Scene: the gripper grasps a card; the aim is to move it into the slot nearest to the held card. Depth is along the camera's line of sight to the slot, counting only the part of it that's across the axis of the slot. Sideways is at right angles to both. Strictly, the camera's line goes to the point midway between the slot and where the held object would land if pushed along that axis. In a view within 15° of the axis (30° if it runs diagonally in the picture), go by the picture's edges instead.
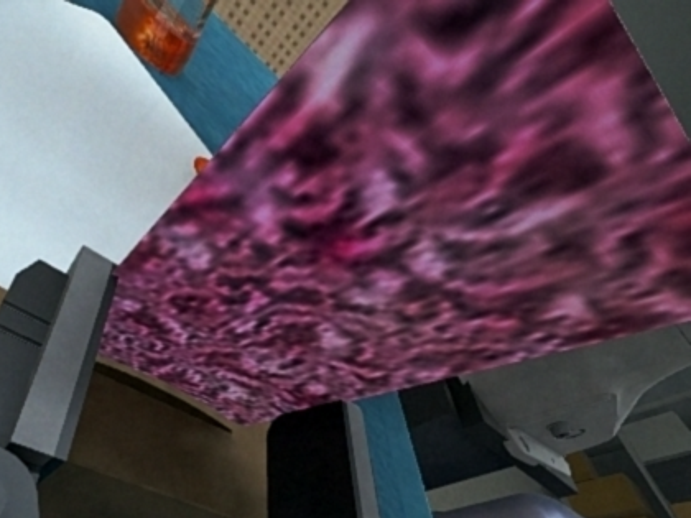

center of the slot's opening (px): [149, 389]
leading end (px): [157, 383]
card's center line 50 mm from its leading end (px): [313, 309]
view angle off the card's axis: 32.0°
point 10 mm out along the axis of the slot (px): [171, 370]
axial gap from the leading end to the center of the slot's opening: 3.4 mm
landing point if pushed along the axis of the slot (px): [150, 389]
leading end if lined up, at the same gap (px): [156, 383]
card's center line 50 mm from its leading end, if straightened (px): [318, 247]

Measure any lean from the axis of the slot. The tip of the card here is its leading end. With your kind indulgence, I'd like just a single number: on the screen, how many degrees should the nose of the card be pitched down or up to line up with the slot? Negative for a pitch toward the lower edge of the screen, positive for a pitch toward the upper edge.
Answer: -7.8°

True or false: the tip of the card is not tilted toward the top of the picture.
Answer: False

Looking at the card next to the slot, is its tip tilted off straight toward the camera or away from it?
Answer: Its tip is tilted off away from the camera.
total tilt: 16.8°
